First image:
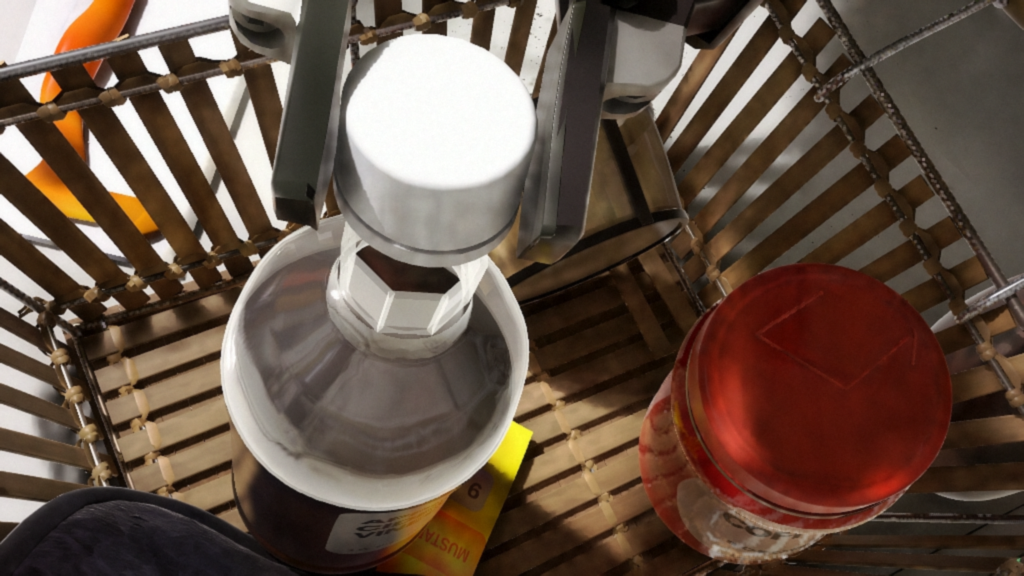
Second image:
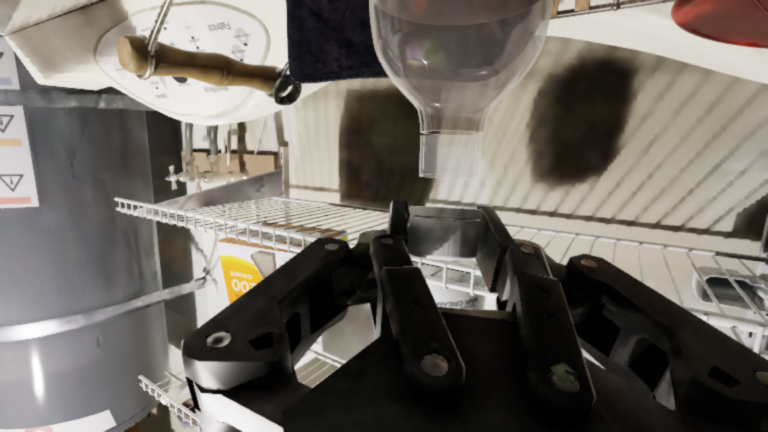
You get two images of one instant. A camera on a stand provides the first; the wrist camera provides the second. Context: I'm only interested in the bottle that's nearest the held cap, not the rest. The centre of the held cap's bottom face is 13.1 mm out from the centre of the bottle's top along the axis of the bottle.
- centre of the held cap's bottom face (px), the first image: (426, 187)
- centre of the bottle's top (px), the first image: (419, 235)
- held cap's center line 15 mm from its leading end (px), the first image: (441, 128)
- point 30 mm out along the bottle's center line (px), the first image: (449, 148)
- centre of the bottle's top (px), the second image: (448, 176)
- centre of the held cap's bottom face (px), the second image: (445, 207)
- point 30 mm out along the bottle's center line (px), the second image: (444, 244)
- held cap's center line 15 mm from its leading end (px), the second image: (443, 242)
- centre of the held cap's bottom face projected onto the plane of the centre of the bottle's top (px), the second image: (446, 176)
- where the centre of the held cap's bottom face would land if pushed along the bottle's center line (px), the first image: (414, 222)
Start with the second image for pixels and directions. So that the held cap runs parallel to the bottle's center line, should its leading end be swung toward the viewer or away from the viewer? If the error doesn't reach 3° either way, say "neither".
toward
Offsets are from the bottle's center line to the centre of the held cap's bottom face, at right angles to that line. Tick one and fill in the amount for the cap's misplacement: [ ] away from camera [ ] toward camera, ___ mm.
Toward camera, 2.5 mm
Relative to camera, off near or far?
Near
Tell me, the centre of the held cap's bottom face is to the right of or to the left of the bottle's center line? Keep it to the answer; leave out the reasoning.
left
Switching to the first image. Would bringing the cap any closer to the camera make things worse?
No
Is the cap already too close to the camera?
No
